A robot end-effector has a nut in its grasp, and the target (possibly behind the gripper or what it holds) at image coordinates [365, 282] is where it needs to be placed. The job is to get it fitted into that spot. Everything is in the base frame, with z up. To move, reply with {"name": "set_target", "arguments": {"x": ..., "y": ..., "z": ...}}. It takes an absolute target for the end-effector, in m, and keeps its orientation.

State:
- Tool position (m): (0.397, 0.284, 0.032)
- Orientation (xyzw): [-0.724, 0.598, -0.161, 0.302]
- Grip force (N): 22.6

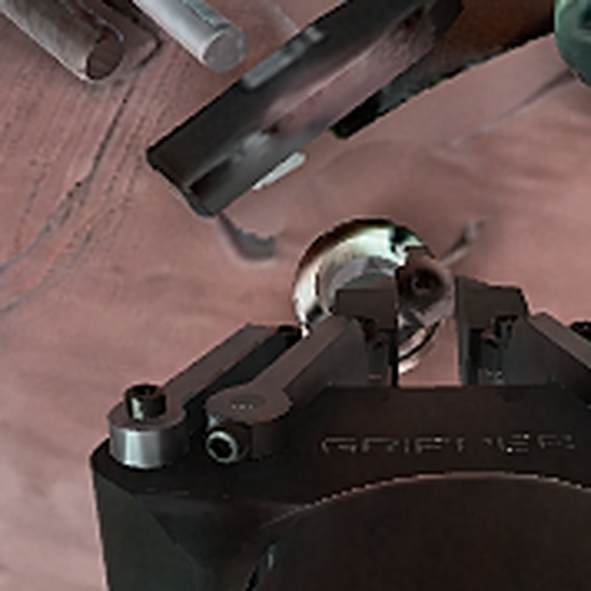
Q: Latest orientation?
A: [-0.724, 0.598, -0.161, 0.302]
